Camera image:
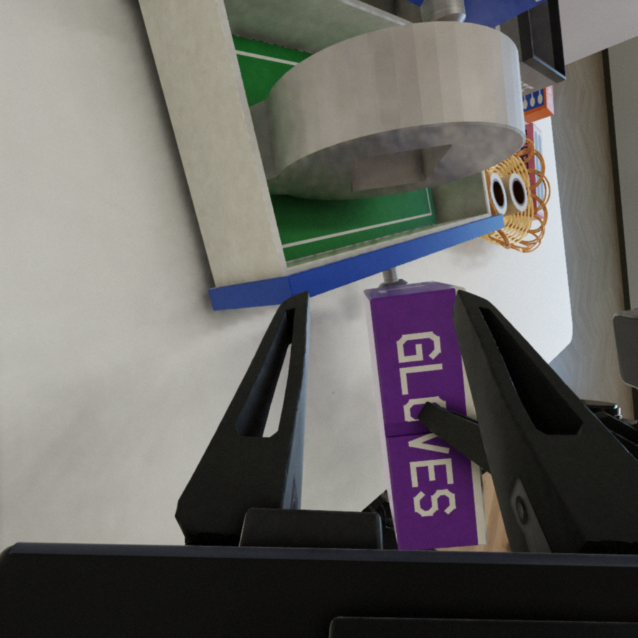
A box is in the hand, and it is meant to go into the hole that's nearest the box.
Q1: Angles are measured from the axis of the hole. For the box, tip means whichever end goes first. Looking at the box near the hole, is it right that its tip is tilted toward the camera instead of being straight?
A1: Yes
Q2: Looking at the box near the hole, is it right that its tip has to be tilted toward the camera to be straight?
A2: No
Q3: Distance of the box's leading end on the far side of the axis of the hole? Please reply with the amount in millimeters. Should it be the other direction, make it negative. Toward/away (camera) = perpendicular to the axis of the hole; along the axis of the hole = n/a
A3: -1.1
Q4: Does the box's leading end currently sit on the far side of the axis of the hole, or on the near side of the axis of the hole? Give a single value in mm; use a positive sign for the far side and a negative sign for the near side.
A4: -1.1
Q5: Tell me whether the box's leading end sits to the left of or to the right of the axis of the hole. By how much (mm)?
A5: left, 0.1 mm
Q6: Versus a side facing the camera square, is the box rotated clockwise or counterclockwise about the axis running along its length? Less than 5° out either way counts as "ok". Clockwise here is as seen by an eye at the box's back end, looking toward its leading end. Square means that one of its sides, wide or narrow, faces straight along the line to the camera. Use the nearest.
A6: clockwise
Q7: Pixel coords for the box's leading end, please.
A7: x=406, y=288
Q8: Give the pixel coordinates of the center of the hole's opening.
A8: x=393, y=171
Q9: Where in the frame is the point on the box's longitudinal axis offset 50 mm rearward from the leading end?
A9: x=416, y=378
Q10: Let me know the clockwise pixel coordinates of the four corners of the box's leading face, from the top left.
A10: x=362, y=289, x=434, y=280, x=466, y=287, x=369, y=299
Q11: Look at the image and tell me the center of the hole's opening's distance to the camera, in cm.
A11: 24.2 cm
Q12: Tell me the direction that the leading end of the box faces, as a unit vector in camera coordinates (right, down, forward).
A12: [-0.13, -0.98, -0.12]
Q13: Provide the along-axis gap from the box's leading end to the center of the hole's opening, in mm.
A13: 62.1 mm
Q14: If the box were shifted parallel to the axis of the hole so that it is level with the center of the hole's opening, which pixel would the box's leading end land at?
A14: x=393, y=171
